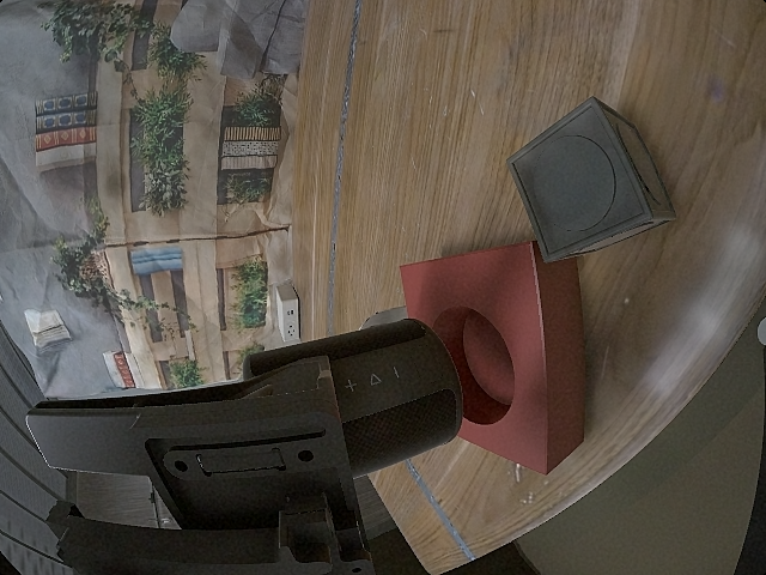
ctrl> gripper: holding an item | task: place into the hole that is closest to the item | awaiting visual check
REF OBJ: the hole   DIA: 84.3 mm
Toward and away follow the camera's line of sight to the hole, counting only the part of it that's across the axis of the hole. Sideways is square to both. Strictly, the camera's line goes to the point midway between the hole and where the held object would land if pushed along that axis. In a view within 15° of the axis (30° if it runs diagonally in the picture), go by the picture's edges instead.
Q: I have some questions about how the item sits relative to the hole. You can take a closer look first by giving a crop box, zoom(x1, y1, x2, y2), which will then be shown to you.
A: zoom(270, 260, 540, 530)
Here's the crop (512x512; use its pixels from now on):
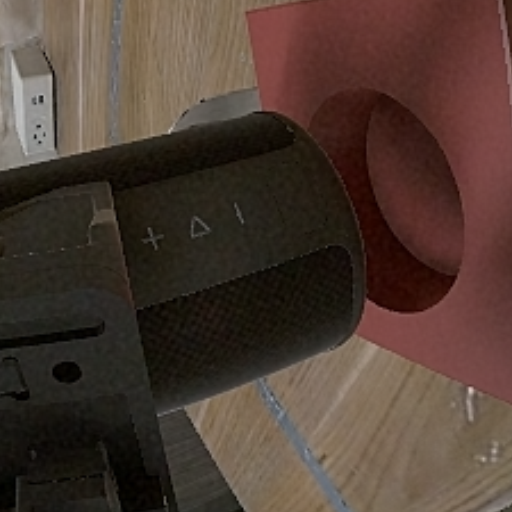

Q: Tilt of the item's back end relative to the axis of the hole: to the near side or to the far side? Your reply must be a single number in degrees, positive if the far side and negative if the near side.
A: +4

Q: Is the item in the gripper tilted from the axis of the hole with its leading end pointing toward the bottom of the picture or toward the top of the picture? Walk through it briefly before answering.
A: Leading end at (297, 229)
50 mm back along its center line: (151, 275)
If it were straight, that would be at (155, 279)
The difference has a component of 5.2 px toward the top of the picture
At about 3.39 px/mm, that's 5.2 / 3.39 = 1.5 mm
Its back end leans asin(1.5 / 50) = 2° that way, so its leading end points toward the bottom of the picture
So: down

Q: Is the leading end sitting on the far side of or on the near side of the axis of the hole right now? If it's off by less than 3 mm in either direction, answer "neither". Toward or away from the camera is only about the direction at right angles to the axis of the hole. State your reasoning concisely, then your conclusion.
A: Leading end at (297, 229), hole at (373, 204)
Gap along the axis ≈ 33.6 mm
Pushed straight in, it lands at (374, 198)
Its miss has a component of 2.9 px to the near side
Scale that way ≈ 1.74 px/mm
Offset = 2.9 / 1.74 = 1.7 mm
So: neither
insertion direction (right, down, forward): [0.87, -0.17, 0.46]
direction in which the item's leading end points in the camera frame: [0.91, -0.17, 0.38]
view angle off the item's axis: 64°
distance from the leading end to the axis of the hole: 2.3 mm
